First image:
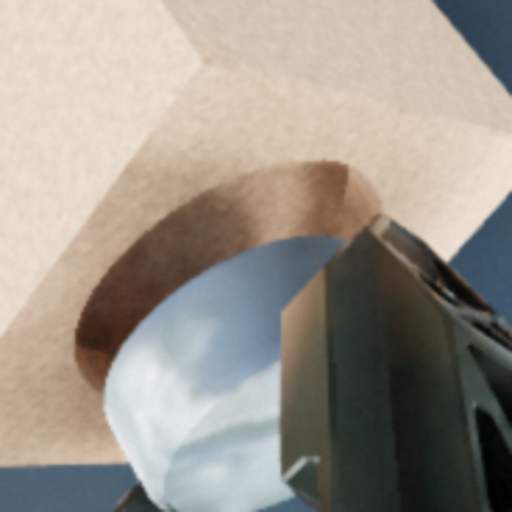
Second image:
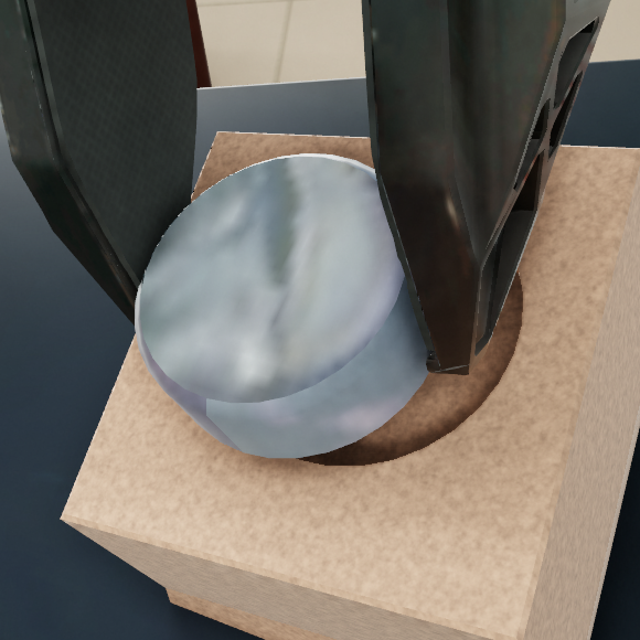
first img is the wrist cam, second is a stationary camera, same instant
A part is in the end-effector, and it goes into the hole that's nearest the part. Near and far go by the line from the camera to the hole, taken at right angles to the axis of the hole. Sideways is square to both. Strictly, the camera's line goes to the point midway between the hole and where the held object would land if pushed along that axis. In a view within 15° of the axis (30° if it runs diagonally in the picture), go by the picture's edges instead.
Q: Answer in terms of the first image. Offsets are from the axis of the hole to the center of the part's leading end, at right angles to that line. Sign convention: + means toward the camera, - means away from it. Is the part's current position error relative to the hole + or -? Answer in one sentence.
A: The error is -.
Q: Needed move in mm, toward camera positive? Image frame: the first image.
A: 6.1 mm
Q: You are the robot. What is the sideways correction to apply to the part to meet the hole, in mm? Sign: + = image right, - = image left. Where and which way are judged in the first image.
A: +2.4 mm
